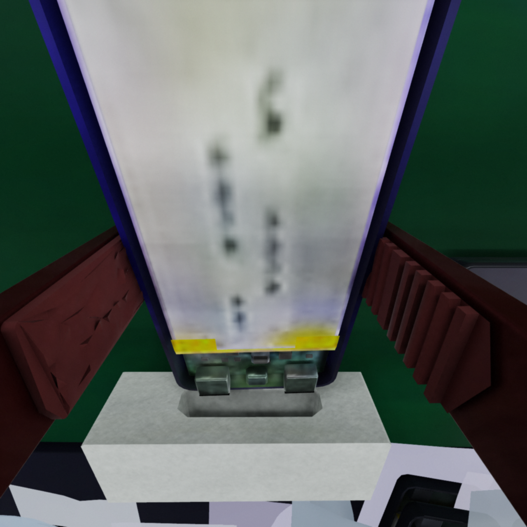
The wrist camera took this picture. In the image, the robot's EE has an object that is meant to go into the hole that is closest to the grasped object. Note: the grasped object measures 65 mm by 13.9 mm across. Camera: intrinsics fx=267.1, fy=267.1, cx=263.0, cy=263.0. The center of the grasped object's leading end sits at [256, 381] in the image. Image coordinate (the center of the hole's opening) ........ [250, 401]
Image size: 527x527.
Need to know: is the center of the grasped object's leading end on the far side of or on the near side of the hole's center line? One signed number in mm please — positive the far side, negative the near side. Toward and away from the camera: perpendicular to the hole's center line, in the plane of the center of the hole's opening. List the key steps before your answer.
Leading end at [256, 381], hole at [250, 401]
Gap along the axis ≈ 15.5 mm
Pushed straight in, it lands at [256, 404]
Its miss has a component of 3.2 px to the near side
Scale that way ≈ 1.97 px/mm
Offset = 3.2 / 1.97 = 1.6 mm
Answer: -1.6
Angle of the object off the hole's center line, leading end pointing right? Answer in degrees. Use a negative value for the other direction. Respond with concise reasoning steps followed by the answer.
Leading end at [256, 381]
50 mm back along its center line: [255, 300]
If it were straight, that would be at [257, 281]
The difference has a component of 2.4 px left
At about 2.98 px/mm, that's 2.4 / 2.98 = 0.8 mm
Its back end leans asin(0.8 / 50) = 1° that way, so its leading end points right
Answer: 1
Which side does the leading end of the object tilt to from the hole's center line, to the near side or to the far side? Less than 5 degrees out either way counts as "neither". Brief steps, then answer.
Leading end at [256, 381]
50 mm back along its center line: [255, 300]
If it were straight, that would be at [257, 281]
The difference has a component of 16.4 px to the near side
At about 1.59 px/mm, that's 16.4 / 1.59 = 10.3 mm
Its back end leans asin(10.3 / 50) = 12° that way, so its leading end points to the far side
Answer: Far side
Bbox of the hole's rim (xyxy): [177, 387, 322, 417]
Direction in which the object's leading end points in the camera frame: [0.00, 0.79, 0.62]
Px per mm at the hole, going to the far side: 1.9
